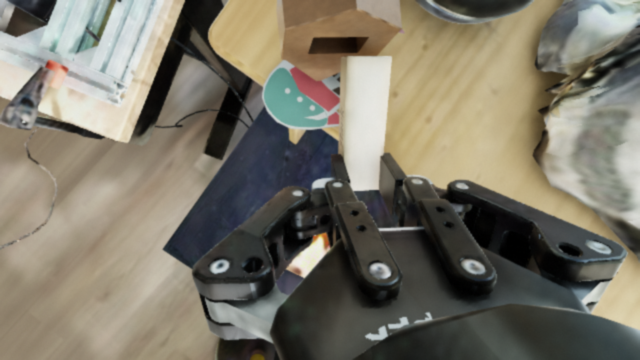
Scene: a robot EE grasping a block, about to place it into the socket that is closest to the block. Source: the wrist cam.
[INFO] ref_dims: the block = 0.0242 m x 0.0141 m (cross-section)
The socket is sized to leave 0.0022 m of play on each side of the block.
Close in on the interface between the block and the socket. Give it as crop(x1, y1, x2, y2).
crop(290, 0, 530, 240)
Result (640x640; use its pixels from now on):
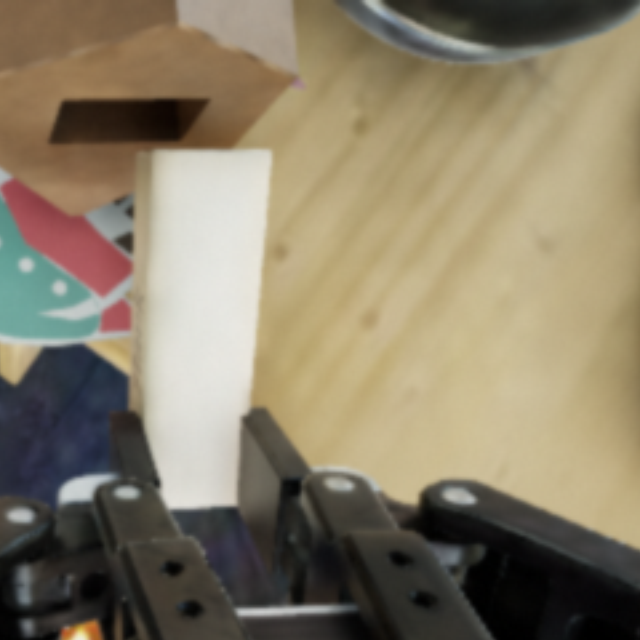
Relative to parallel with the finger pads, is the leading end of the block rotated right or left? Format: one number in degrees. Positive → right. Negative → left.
+1
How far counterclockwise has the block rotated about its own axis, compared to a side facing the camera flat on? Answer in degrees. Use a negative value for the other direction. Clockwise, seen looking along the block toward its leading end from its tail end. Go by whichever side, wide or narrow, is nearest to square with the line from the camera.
-17
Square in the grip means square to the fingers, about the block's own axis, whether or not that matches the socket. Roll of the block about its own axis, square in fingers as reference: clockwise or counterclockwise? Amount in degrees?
Clockwise, 6°
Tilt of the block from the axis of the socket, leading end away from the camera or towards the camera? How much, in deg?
Towards, 19°
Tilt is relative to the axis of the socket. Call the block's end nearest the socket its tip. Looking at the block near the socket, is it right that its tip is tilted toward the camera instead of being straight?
Yes
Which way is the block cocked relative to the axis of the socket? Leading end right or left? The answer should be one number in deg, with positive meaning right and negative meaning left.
+8
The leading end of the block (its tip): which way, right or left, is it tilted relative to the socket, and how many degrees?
Right, 8°
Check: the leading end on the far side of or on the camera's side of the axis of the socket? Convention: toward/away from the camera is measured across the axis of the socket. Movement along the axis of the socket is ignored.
Far side
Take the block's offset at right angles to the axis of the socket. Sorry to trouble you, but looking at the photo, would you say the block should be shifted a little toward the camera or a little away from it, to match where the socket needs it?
toward
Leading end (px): (201, 151)
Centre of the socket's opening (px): (125, 122)
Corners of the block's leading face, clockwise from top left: (134, 152), (151, 149), (273, 150), (246, 152)
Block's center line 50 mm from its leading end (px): (188, 394)
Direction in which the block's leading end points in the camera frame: [0.00, -0.93, -0.37]
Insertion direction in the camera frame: [-0.10, -0.99, -0.03]
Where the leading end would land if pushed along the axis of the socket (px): (198, 120)
